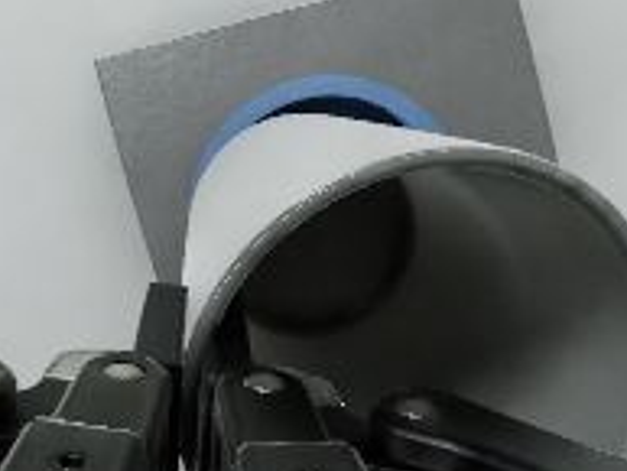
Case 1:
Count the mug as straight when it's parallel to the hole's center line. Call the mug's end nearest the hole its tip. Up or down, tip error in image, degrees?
Up 2°
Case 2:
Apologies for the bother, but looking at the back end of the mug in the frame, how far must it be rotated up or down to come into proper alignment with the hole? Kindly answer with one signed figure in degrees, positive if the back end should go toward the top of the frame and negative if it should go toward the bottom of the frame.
+2°
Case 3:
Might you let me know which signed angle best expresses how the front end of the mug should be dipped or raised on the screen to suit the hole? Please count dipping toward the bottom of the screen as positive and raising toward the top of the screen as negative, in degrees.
+2°
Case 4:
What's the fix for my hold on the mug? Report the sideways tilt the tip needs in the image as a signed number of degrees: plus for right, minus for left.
4°
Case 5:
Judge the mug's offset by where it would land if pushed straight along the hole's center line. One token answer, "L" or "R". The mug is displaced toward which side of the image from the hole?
L
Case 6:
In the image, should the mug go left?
No
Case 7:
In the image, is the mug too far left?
Yes
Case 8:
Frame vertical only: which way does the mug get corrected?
Toward the top
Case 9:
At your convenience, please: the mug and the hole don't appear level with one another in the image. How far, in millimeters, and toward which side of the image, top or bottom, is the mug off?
Toward the bottom, 2.0 mm
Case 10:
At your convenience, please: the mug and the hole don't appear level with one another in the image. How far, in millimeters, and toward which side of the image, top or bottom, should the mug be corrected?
Toward the top, 2.0 mm
